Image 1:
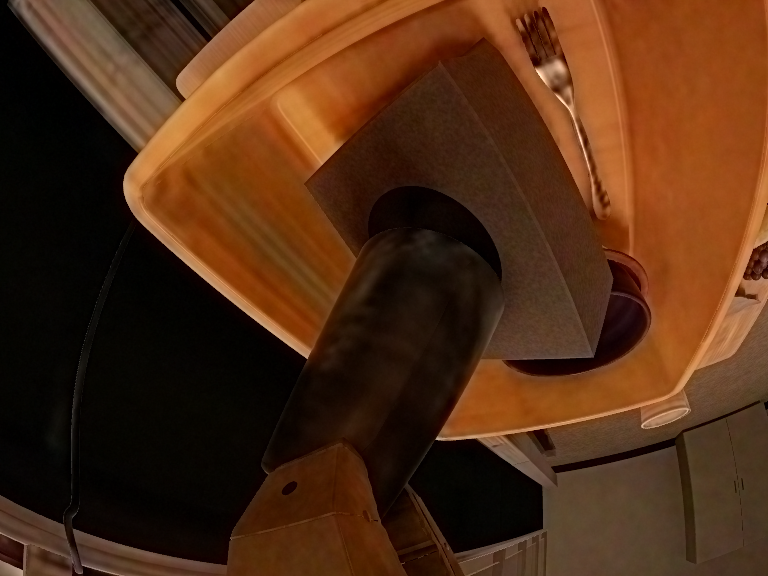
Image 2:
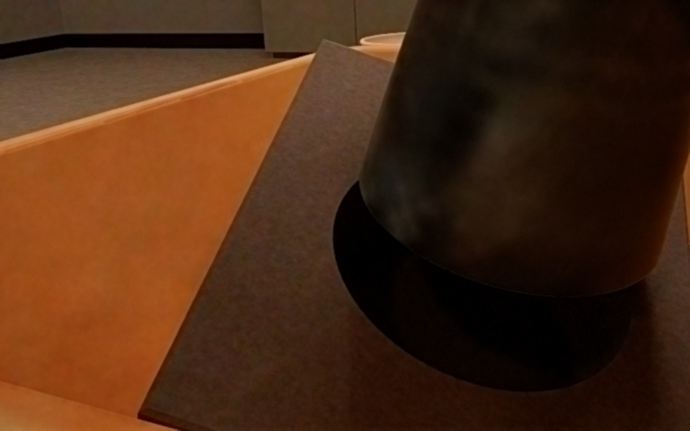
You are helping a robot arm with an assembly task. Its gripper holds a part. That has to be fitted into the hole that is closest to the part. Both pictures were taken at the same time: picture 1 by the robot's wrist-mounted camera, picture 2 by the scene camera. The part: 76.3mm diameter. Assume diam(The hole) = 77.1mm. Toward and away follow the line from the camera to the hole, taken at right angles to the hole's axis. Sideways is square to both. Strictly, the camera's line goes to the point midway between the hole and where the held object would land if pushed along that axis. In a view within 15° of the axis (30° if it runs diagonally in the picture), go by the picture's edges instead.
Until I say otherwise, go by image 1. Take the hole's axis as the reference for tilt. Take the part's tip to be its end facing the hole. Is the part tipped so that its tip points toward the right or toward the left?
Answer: Its tip points toward the left.
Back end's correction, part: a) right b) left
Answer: b
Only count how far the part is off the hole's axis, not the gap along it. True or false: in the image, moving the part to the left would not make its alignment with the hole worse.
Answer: True
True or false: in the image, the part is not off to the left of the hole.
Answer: True
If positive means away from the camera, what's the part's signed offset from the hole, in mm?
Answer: +5.7 mm
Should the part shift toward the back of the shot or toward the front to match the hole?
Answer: Toward the front
